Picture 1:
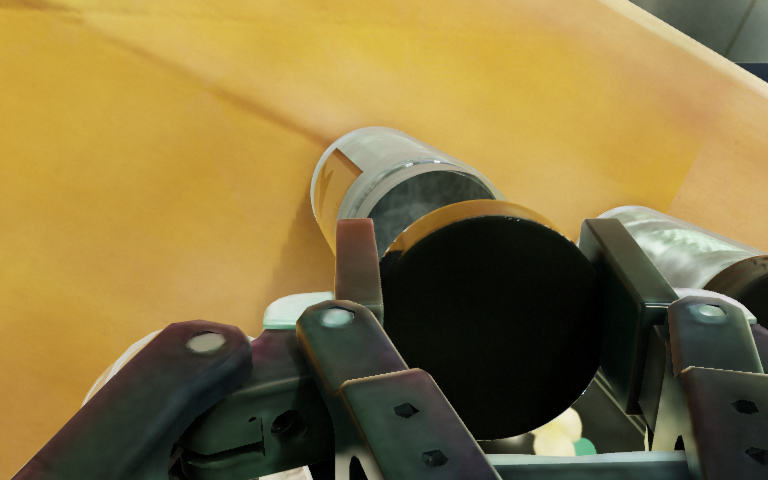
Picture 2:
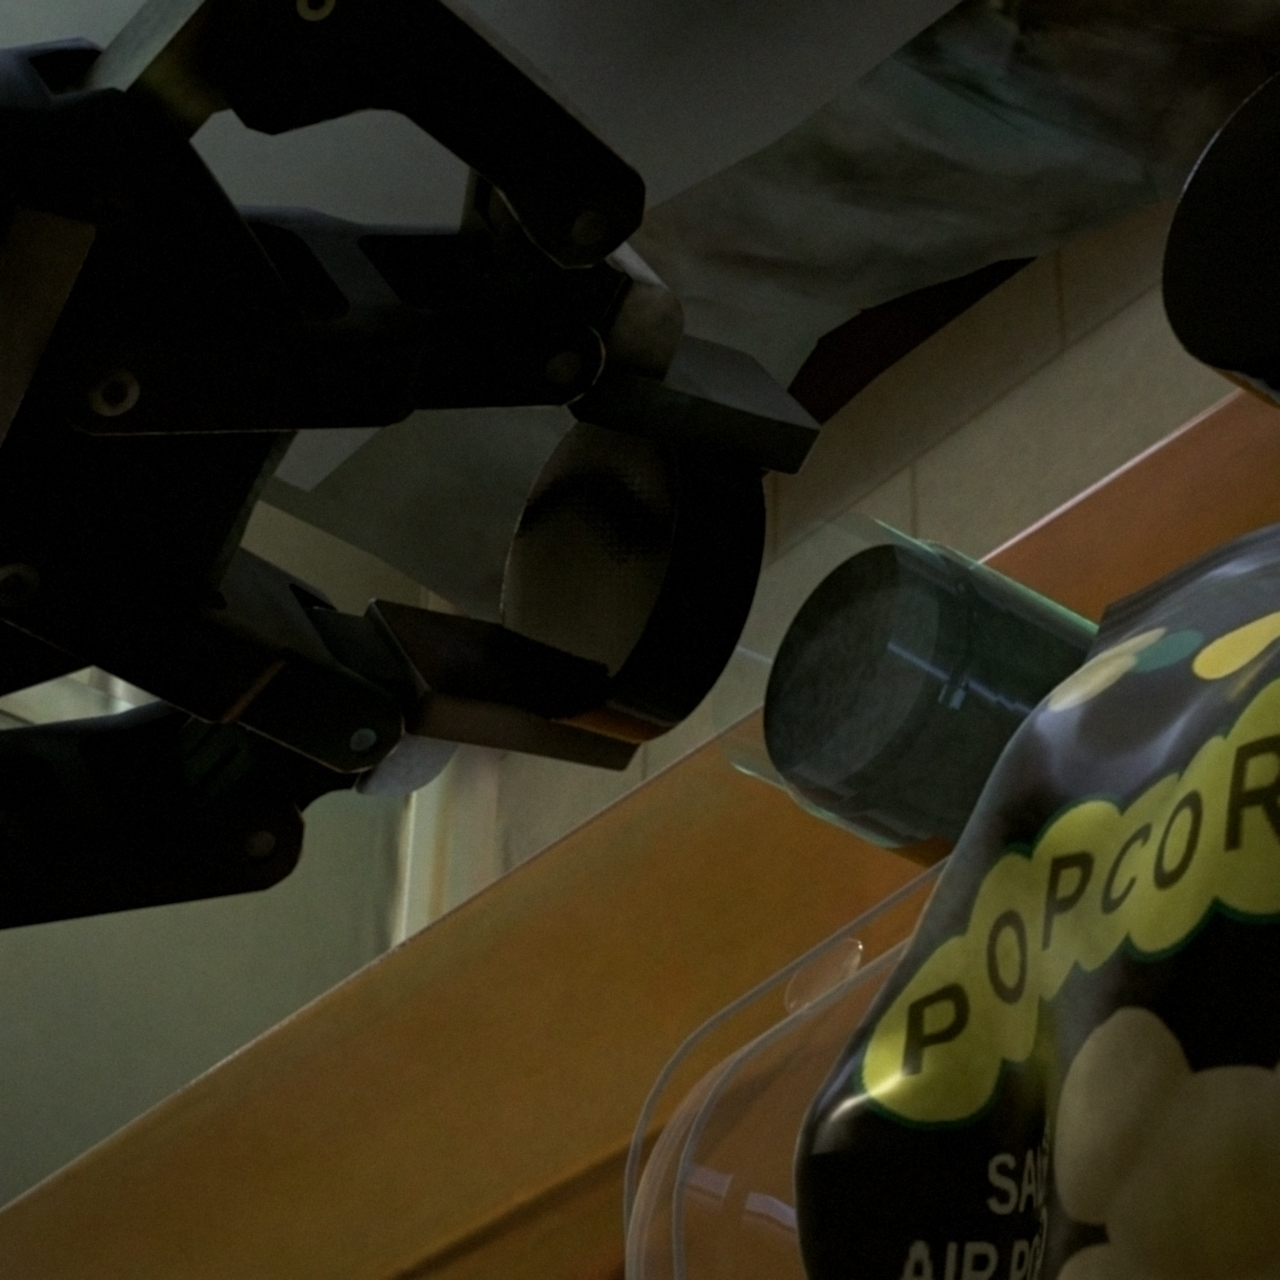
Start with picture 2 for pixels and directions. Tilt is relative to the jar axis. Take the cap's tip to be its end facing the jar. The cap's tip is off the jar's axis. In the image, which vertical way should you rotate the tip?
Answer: Down

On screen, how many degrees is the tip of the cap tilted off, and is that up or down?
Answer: 8°, up

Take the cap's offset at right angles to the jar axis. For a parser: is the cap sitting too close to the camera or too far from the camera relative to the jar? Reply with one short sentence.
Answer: It is too close to the camera.
